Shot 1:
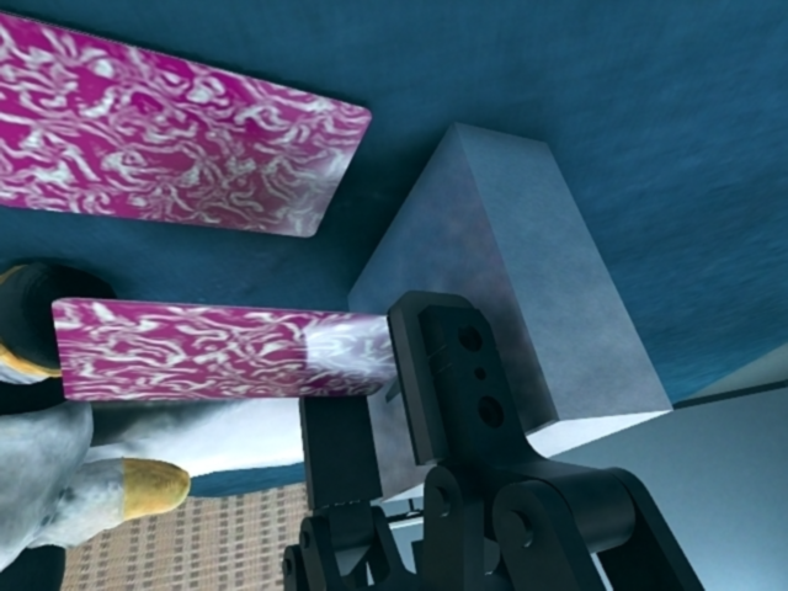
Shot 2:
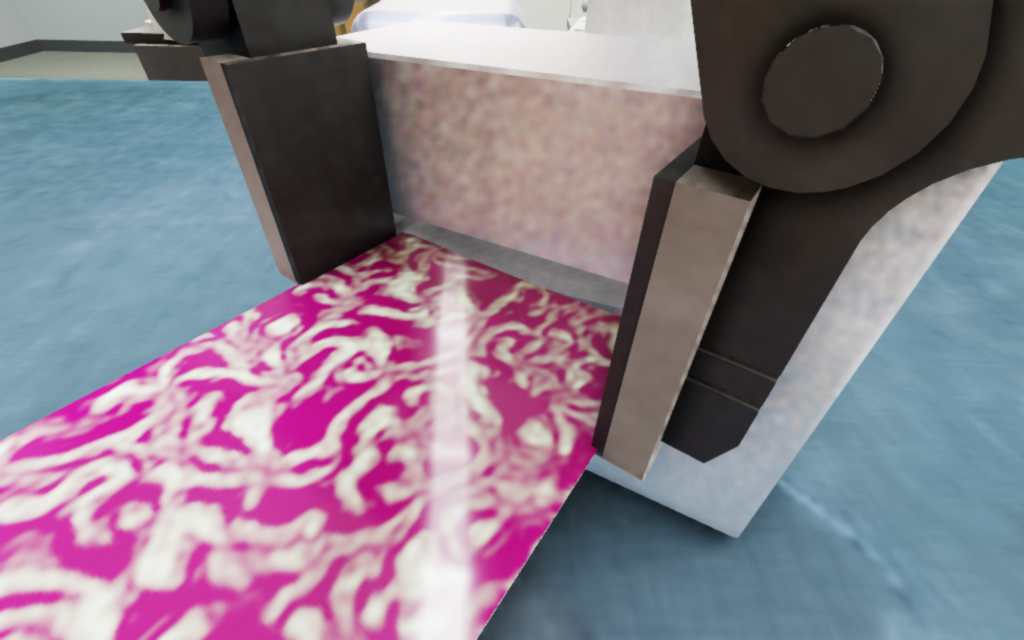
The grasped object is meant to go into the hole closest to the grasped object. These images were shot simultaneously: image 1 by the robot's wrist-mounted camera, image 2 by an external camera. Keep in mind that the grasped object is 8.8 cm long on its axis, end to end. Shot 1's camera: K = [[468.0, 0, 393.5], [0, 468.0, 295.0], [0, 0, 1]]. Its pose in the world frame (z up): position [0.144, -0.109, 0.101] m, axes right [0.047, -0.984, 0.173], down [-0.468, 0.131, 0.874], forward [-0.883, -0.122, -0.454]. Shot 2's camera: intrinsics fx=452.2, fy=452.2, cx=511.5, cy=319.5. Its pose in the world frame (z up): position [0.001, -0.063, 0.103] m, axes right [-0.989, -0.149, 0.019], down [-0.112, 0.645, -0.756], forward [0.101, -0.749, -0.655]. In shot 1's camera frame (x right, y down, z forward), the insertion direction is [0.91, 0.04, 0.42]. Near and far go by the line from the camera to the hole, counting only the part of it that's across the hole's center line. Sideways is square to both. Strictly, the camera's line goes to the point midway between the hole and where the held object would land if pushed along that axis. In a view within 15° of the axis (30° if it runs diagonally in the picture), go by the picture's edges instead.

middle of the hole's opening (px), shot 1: (422,361)
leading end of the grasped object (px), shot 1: (413,362)
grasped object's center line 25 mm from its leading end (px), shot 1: (337,361)
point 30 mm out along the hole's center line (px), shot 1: (328,363)
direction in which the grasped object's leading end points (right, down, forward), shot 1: [0.86, 0.08, 0.51]
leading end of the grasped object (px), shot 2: (515,276)
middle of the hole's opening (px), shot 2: (524,267)
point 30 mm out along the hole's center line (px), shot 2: (425,372)
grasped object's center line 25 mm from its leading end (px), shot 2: (418,355)
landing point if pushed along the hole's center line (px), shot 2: (524,267)
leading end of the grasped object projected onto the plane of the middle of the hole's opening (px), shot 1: (422,361)

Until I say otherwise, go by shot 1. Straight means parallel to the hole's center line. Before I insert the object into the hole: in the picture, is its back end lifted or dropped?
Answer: Lifted

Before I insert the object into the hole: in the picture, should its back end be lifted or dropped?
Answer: Dropped

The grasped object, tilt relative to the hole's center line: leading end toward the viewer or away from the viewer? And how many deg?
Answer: 6° away

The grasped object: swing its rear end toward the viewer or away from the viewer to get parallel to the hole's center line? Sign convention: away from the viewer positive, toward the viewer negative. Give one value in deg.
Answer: +6
